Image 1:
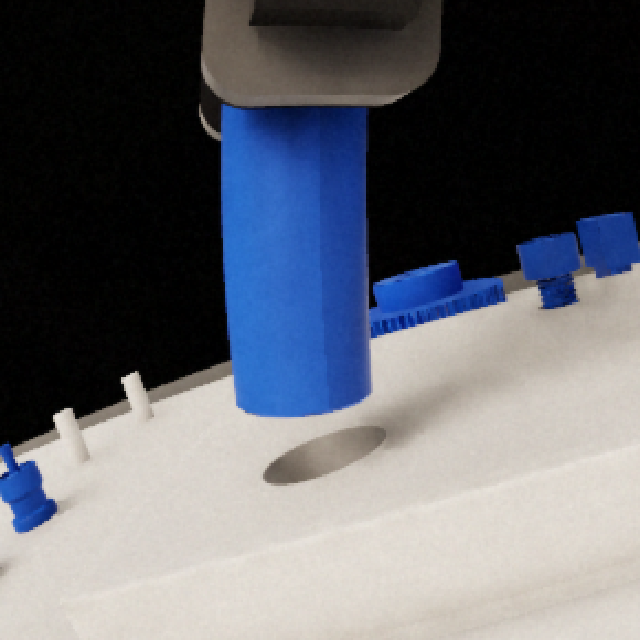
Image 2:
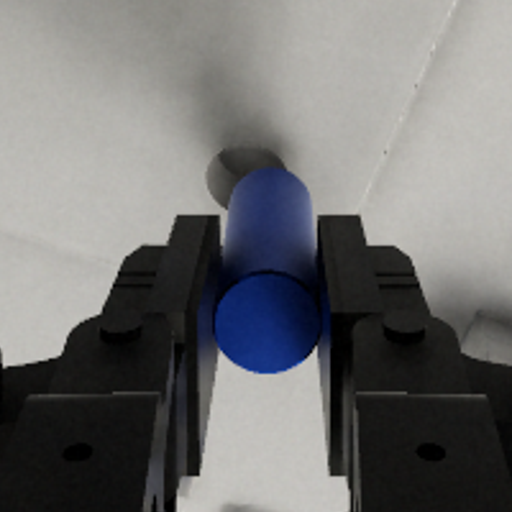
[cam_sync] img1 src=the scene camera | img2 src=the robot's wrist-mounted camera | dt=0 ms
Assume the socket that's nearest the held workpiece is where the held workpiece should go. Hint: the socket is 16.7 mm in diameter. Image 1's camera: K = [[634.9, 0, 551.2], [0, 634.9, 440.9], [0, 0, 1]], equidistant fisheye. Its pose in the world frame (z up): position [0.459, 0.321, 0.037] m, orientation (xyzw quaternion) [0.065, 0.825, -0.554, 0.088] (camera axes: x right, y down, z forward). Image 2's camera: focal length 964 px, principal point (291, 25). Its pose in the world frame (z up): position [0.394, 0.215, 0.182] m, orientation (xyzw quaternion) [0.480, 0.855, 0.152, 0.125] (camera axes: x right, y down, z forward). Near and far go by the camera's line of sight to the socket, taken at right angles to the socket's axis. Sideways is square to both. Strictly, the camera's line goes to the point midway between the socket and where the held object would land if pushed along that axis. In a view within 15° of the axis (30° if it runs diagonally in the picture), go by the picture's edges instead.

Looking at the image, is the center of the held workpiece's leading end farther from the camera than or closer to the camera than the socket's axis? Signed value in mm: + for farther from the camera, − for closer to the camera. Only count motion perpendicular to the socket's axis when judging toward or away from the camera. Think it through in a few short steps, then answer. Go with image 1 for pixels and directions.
Image 1: leading end at (304, 398), socket at (323, 452)
Image 2: leading end at (270, 206), socket at (247, 180)
Let g be the gap along the axis, d the offset away from image 1's camera, and s the offset to the right in image 1
s ≈ 0.0 mm
In image 1 it looks 6.6 mm out along the axis: 0.96 g + 0.29 d = 6.6
In image 2 it looks 5.5 mm across the axis (right is positive): -0.99 d - 0.11 s = 5.5
Solving: g = 8.6 mm, d = -5.6 mm
=> -5.6
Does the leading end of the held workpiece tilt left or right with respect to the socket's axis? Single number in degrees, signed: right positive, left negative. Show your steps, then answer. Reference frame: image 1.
Leading end at (304, 398)
30 mm back along its center line: (294, 133)
If it were straight, that would be at (231, 147)
The difference has a component of 63.9 px right
At about 9.09 px/mm, that's 63.9 / 9.09 = 7.0 mm
Its back end leans asin(7.0 / 30) = 13° that way, so its leading end points left
=> -13
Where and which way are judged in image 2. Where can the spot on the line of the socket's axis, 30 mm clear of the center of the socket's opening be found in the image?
(227, 271)
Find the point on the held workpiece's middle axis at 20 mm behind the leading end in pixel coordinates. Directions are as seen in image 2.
(269, 246)
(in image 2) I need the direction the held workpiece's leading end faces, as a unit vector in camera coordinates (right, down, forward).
[-0.01, -0.16, 0.99]
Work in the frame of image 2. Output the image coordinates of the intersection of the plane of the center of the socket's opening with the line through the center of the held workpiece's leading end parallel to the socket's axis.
(274, 183)
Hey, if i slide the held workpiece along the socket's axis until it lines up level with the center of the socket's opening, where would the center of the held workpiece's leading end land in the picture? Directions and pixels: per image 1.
(328, 465)
